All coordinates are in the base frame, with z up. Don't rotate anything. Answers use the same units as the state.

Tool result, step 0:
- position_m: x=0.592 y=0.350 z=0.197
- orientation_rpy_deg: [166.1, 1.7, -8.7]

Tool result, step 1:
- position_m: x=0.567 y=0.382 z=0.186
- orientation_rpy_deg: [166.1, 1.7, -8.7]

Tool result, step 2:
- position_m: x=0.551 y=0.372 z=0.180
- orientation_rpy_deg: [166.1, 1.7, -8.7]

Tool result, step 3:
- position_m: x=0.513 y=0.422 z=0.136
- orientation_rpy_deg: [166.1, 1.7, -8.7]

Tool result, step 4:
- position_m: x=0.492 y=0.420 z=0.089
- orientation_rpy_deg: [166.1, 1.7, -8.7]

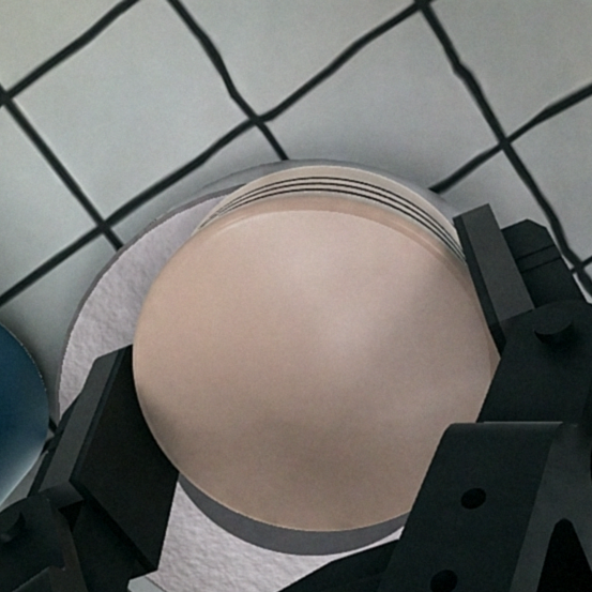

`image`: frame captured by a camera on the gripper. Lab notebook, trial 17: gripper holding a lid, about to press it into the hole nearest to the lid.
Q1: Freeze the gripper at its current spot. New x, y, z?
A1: x=0.492 y=0.420 z=0.089
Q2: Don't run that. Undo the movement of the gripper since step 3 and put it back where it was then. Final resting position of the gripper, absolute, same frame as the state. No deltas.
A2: x=0.513 y=0.422 z=0.136
